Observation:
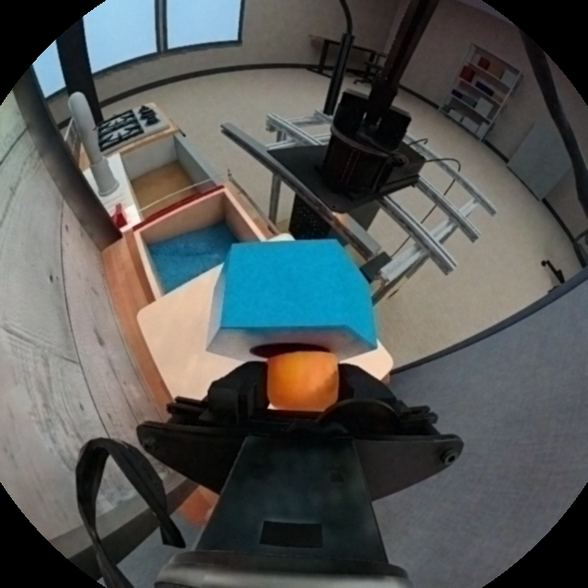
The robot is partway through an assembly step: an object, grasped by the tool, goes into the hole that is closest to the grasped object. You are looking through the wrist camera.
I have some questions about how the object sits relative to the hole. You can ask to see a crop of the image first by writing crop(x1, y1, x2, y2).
crop(240, 270, 390, 420)
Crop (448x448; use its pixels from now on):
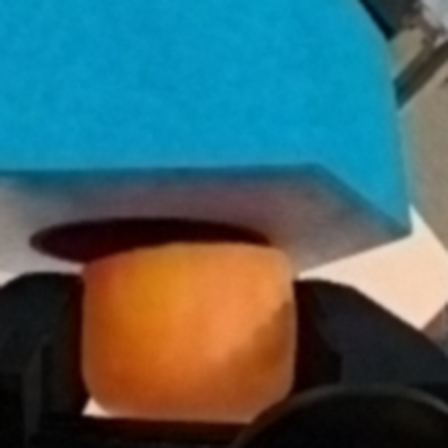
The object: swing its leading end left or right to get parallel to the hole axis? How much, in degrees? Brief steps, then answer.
Leading end at [183, 258]
20 mm back along its center line: [191, 374]
If it were straight, that would be at [184, 374]
The difference has a component of 7.1 px right
At about 6.06 px/mm, that's 7.1 / 6.06 = 1.2 mm
Its tail end leans asin(1.2 / 20) = 3° that way, so its leading end points left
Answer: 3 deg right
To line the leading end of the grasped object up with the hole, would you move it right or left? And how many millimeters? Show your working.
Leading end at [183, 258], hole at [149, 247]
Gap along the axis ≈ 1.5 mm
Pushed straight in, it lands at [183, 250]
Its miss has a component of 34.5 px right
Scale that way ≈ 5.86 px/mm
Offset = 34.5 / 5.86 = 5.9 mm
Answer: 5.9 mm left
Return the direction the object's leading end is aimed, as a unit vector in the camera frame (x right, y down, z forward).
[-0.06, -0.89, 0.44]
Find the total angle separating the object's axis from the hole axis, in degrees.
3
